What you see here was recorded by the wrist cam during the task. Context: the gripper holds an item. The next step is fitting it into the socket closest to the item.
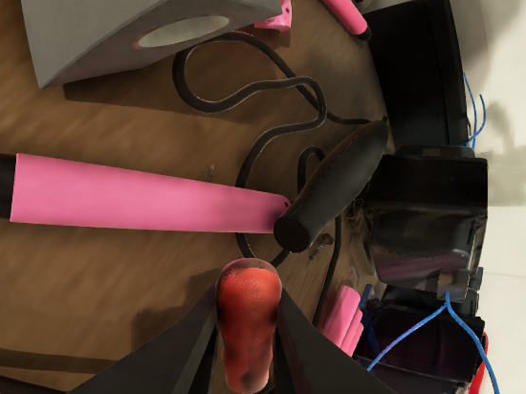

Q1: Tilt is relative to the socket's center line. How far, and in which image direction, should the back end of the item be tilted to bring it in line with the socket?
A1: 13° to the right
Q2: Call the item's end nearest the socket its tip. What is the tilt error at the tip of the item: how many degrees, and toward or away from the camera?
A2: 4° toward the camera
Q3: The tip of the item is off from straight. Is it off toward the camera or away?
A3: toward
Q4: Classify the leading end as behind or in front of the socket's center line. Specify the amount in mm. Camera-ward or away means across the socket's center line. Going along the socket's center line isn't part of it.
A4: 0 mm
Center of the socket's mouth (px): (184, 32)
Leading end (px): (248, 267)
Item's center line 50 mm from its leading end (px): (248, 363)
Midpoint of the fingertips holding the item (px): (247, 298)
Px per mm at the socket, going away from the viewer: 0.8
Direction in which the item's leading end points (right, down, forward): [-0.01, -0.91, -0.41]
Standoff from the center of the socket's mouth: 71 mm
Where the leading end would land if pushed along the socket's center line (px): (183, 32)
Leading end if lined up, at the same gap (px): (249, 267)
